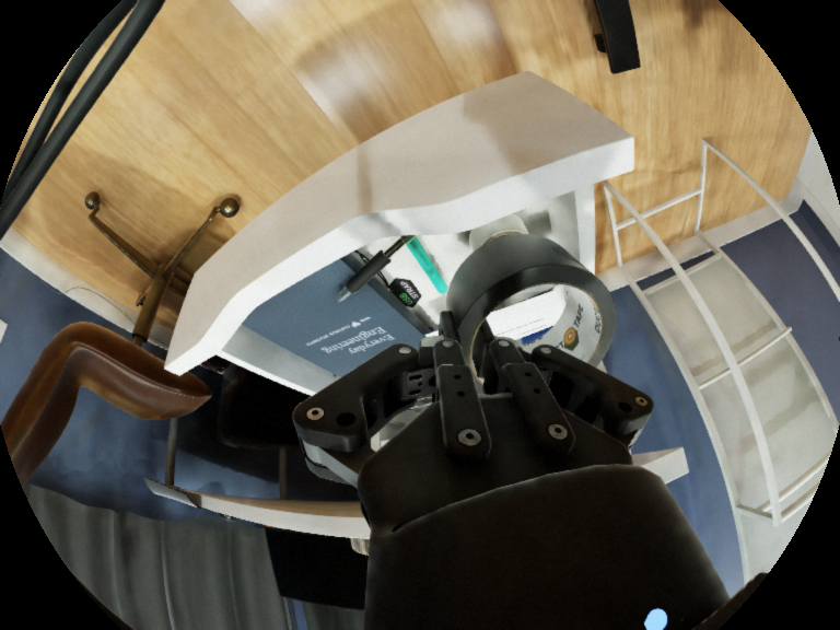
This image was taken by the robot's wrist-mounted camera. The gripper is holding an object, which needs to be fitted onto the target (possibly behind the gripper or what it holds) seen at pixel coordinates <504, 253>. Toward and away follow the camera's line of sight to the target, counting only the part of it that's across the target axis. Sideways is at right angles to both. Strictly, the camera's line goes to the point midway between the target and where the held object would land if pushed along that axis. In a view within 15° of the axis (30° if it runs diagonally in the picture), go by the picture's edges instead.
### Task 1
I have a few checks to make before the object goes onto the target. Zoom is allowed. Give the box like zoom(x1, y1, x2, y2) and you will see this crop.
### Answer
zoom(410, 170, 650, 410)
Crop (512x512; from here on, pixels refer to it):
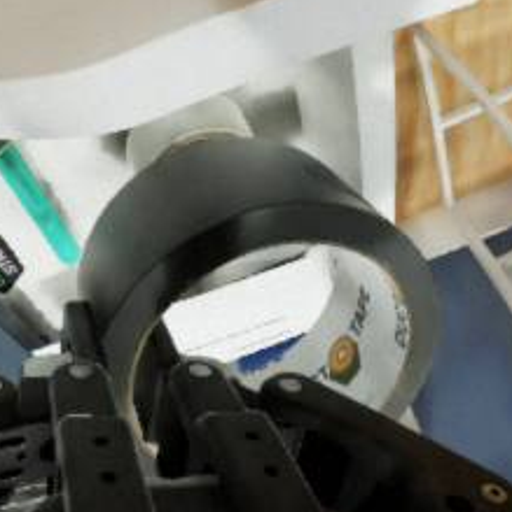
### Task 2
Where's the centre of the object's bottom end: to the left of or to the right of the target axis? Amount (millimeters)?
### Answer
left, 4.6 mm
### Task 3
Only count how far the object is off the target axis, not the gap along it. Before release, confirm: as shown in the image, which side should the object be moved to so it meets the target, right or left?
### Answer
Right
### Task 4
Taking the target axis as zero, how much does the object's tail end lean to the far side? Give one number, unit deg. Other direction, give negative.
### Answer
-24.1
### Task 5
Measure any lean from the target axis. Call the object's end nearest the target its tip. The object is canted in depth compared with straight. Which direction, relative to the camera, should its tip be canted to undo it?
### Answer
Toward the camera
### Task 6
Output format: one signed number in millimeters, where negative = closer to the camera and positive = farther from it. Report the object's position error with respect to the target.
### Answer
-5.3
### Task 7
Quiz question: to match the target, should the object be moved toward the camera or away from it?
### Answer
Away from it
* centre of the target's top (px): (202, 178)
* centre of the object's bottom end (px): (227, 281)
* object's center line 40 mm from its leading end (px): (267, 357)
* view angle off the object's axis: 35.2°
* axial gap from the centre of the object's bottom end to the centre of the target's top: 48.4 mm
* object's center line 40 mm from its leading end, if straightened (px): (265, 393)
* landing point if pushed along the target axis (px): (187, 174)
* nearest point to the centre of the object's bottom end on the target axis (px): (243, 284)
